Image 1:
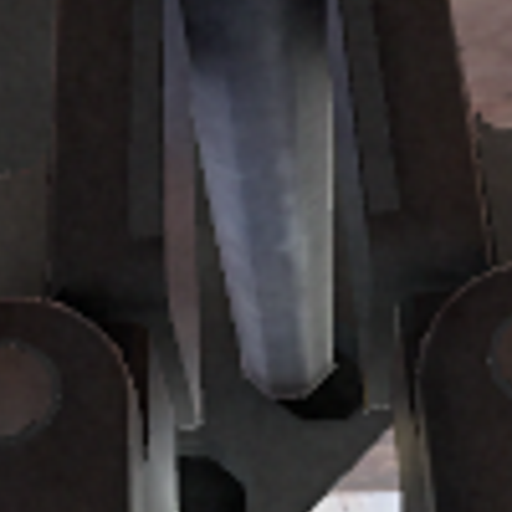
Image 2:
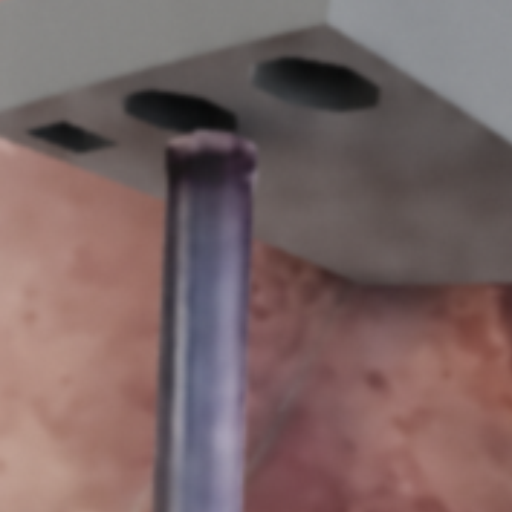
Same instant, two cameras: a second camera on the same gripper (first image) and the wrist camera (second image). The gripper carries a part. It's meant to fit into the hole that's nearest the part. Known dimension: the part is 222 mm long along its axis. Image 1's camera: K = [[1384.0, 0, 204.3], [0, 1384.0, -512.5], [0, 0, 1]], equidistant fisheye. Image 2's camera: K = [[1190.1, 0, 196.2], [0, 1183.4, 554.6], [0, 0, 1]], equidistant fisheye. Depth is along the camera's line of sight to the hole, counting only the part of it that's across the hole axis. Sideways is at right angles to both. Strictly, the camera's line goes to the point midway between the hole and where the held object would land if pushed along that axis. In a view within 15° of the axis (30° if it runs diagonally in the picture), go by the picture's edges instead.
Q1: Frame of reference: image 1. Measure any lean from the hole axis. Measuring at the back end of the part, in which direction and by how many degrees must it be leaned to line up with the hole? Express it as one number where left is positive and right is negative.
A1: -7°
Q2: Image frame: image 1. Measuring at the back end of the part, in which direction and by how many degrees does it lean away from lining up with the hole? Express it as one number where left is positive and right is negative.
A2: +7°
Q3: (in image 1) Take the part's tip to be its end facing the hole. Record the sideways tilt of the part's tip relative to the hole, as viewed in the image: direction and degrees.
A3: Right, 7°
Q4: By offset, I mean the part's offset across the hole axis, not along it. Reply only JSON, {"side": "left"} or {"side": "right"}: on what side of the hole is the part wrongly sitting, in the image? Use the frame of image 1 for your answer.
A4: {"side": "left"}
